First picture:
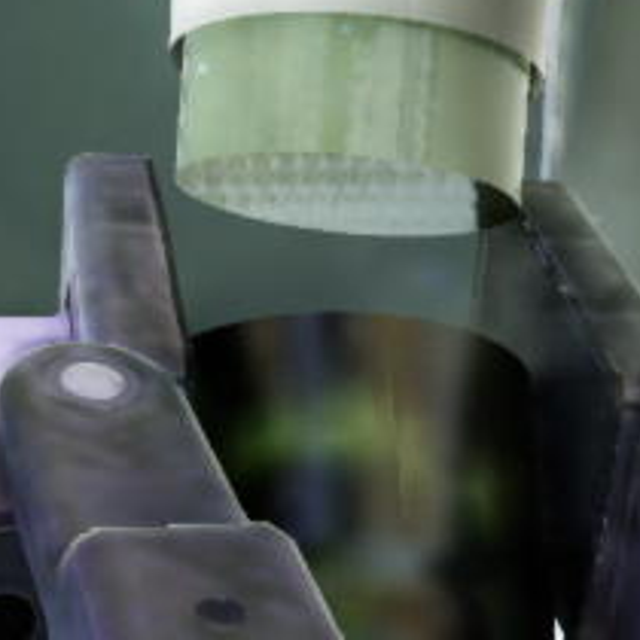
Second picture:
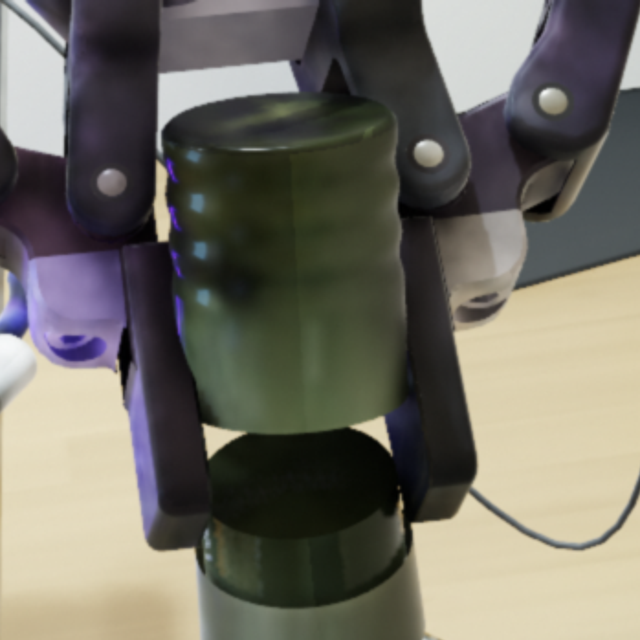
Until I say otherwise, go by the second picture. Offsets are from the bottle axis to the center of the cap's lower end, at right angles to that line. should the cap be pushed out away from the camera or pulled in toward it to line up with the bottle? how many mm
pushed out away from the camera, 2.1 mm
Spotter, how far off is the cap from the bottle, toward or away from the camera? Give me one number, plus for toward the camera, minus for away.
+2.1 mm
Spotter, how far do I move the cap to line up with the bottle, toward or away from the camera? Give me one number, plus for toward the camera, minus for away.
-2.1 mm
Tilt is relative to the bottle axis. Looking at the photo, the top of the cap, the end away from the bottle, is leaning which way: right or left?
right
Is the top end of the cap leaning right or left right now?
Right
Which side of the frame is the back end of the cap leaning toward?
Right
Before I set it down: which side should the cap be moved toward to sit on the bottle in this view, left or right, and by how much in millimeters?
Left, 0.7 millimeters
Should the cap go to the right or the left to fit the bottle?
It should go to the left.
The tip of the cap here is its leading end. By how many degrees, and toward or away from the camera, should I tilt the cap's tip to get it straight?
15 degrees, away from the camera.
